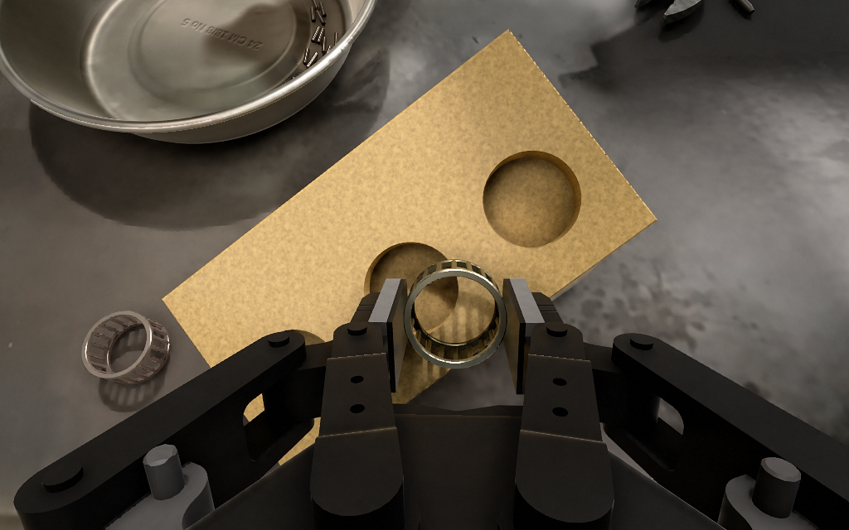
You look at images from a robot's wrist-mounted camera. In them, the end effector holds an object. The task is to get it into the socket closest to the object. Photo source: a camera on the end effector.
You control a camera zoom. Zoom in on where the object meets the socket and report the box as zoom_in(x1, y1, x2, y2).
zoom_in(330, 150, 640, 460)
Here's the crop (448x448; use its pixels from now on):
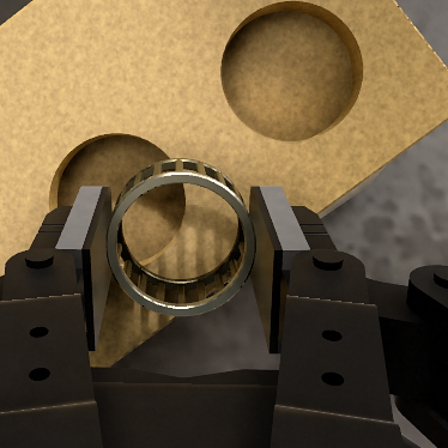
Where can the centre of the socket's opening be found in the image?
(116, 201)
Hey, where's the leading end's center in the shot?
(179, 224)
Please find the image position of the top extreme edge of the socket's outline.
(116, 133)
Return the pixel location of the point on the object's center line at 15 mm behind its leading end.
(180, 242)
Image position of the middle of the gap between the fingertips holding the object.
(180, 234)
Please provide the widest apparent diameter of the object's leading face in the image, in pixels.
135 px
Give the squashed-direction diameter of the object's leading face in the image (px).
129 px
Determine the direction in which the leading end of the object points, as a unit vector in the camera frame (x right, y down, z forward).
[0.06, -0.19, 0.98]
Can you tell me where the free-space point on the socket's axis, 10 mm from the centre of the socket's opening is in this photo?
(112, 204)
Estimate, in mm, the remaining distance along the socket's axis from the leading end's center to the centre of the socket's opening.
Can't tell exactly when looking along the axis: probably 0 to 11 mm. A side view would settle it.
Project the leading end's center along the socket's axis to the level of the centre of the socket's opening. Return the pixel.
(180, 222)
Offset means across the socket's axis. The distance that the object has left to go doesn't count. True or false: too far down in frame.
True
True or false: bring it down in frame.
False
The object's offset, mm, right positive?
16.1 mm
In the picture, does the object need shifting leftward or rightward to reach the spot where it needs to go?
It needs shifting leftward.
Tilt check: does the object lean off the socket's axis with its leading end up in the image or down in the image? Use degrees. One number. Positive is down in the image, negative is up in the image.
-11
